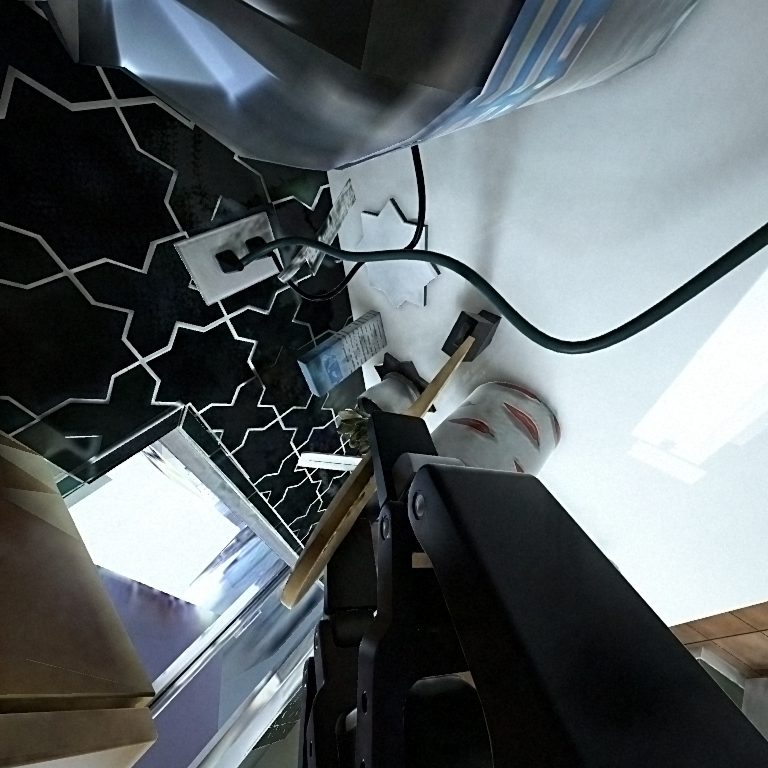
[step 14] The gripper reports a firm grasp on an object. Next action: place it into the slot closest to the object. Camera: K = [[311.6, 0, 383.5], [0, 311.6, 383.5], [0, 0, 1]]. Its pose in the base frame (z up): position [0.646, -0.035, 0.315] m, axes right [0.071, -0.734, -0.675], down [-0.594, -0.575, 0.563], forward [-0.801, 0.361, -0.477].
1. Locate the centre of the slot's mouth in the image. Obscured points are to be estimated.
[461, 335]
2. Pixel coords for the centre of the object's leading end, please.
[467, 345]
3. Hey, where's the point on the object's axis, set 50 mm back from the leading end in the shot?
[458, 358]
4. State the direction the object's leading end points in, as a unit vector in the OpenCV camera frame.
[0.40, -0.34, 0.85]
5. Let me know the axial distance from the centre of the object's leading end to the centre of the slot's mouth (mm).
4 mm
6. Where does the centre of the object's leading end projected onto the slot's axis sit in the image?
[459, 334]
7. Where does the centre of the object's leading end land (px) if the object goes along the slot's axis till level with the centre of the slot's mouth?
[469, 346]
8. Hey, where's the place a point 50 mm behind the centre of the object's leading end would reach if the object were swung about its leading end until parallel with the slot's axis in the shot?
[440, 343]
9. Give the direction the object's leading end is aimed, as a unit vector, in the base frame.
[-0.45, 0.21, -0.87]
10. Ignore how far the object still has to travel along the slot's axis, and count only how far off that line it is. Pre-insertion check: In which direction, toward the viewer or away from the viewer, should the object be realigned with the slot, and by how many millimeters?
Away from the viewer, 12 mm
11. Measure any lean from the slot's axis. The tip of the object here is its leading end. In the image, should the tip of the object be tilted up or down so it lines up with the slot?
down
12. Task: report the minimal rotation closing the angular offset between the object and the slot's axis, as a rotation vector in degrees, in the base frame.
[-24, 2, 13]
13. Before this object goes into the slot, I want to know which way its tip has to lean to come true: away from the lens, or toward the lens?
Toward the lens
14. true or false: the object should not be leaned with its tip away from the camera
true
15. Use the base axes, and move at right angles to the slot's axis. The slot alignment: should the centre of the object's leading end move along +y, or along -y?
+y
